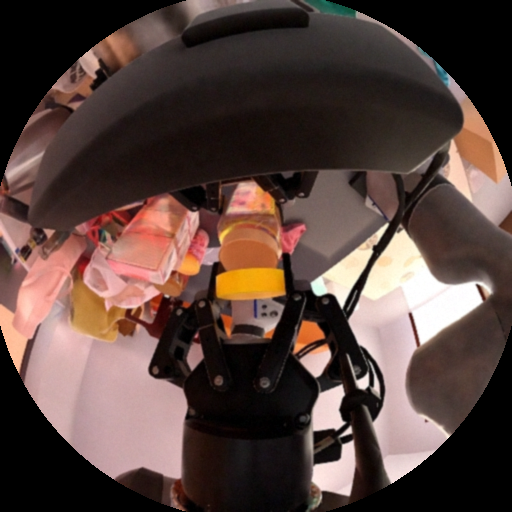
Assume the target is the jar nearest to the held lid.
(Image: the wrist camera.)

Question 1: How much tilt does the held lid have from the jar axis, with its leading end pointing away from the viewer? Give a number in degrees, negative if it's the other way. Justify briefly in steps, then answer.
If it were straight, the held lid would be seen about 55° from end-on
It's seen about 78° from end-on
Its rear end leans 78 - 55 = 23° away from the viewer, so its leading end points toward the viewer
Answer: -23
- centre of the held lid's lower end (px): (251, 277)
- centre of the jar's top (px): (248, 261)
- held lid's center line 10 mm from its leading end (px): (252, 289)
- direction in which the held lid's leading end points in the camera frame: [-0.07, -0.95, 0.31]
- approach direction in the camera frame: [0.07, -0.74, 0.66]
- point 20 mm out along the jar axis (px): (245, 279)
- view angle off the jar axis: 50°
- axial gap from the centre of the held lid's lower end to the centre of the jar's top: 17.4 mm
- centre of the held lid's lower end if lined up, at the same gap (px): (246, 277)
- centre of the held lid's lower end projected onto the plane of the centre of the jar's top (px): (253, 261)
